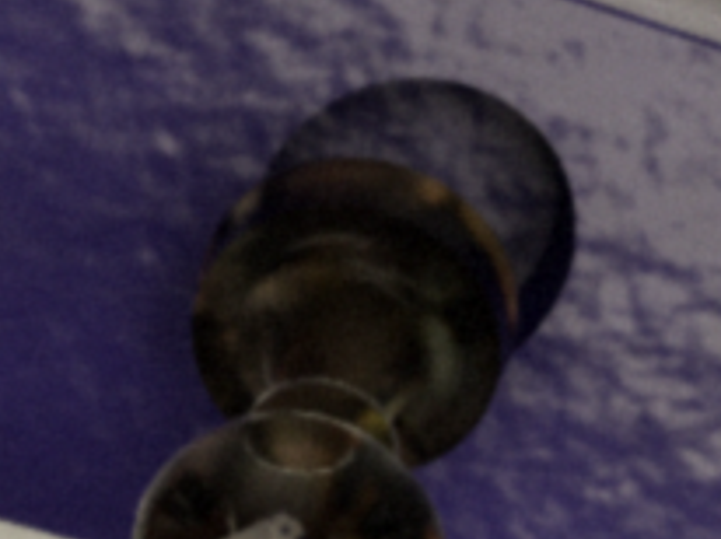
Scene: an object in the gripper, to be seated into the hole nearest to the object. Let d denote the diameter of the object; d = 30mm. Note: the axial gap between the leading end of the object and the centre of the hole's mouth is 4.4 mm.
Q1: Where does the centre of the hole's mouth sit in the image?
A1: (412,239)

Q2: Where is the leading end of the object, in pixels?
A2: (359,298)

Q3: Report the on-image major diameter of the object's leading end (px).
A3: 319 px

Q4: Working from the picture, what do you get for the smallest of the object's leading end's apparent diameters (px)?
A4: 279 px

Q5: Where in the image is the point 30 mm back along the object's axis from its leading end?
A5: (307,469)

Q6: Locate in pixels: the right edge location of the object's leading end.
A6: (517,280)

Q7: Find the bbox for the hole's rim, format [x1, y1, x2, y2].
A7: [250, 79, 575, 388]

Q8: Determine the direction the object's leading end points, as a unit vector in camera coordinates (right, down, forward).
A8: [0.18, -0.57, 0.80]

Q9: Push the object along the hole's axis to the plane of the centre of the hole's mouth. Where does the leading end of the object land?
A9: (356,281)

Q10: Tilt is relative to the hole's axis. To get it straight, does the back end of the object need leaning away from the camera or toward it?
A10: Toward the camera

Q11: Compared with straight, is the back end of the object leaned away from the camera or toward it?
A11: Away from the camera

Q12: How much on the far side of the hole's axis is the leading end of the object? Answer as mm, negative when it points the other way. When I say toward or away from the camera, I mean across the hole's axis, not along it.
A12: 3.0

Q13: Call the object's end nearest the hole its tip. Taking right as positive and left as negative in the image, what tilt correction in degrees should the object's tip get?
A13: -13.2°

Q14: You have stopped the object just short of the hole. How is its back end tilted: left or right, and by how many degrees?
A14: Left, 13.2°
